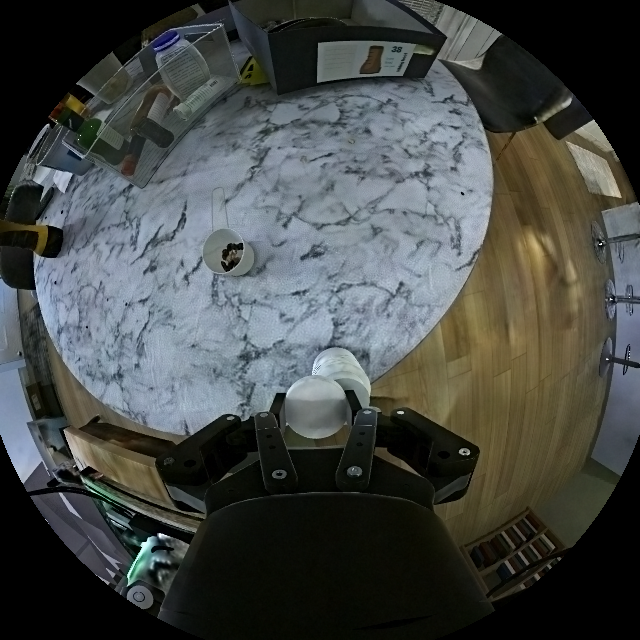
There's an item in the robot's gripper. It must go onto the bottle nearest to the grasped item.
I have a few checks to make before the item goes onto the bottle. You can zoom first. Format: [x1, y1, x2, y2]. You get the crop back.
[250, 330, 430, 510]
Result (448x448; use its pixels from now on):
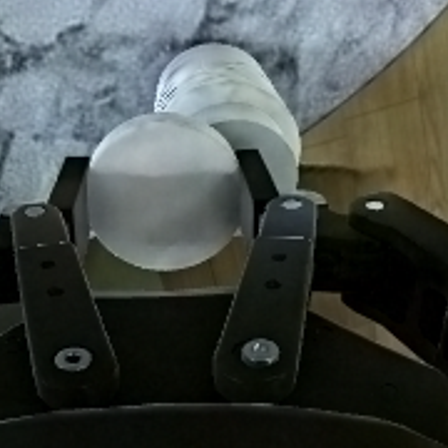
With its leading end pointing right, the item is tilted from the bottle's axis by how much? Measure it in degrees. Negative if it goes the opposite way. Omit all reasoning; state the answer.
-0.7
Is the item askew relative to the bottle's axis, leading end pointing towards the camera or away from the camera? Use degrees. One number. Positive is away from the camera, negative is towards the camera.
4.8
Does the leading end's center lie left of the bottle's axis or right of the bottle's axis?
left
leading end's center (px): [164, 185]
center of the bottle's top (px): [233, 181]
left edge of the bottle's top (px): [167, 188]
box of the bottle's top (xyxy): [167, 120, 298, 236]
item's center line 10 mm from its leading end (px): [164, 197]
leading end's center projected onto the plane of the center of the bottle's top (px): [164, 182]
